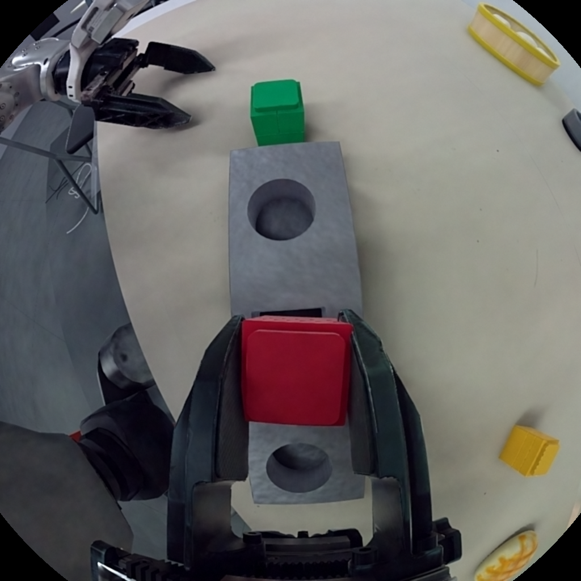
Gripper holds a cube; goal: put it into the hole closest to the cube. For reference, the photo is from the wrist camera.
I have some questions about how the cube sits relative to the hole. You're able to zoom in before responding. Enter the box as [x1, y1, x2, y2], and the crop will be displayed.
[210, 240, 390, 420]
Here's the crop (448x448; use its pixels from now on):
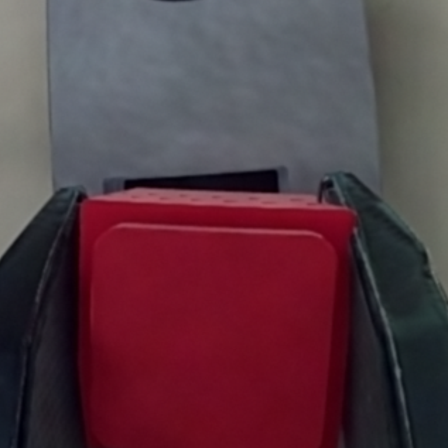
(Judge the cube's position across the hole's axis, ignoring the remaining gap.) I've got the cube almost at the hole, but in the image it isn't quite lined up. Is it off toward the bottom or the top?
bottom
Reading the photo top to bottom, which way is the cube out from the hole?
Toward the bottom
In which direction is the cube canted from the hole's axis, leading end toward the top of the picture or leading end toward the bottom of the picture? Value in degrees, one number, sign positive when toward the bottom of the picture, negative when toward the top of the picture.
-2
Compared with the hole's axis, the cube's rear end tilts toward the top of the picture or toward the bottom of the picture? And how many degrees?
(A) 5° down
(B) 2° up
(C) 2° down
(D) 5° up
C
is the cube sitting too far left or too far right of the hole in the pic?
too far right
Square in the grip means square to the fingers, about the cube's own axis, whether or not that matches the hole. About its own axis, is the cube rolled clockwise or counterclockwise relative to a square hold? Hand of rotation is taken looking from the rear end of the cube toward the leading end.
clockwise
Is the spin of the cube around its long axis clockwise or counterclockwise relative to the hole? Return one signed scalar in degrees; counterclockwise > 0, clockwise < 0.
-6
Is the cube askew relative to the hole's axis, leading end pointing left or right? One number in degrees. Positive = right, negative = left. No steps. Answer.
1
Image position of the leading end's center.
[220, 282]
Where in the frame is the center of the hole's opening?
[200, 265]
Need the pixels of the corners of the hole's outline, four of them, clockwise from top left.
[101, 178], [287, 165], [298, 348], [115, 358]
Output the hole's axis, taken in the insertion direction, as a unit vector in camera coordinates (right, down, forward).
[0.05, 0.10, 0.99]
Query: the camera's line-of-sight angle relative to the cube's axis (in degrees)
11
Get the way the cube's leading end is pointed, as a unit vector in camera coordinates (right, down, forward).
[0.06, 0.07, 1.00]
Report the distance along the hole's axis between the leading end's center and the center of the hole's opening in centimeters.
Hard to tell from nearly end-on: roughly 0 to 0.8 cm. A side view would settle it.
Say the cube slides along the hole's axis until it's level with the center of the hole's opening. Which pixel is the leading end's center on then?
[220, 279]
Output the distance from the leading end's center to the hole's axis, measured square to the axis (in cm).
0.5
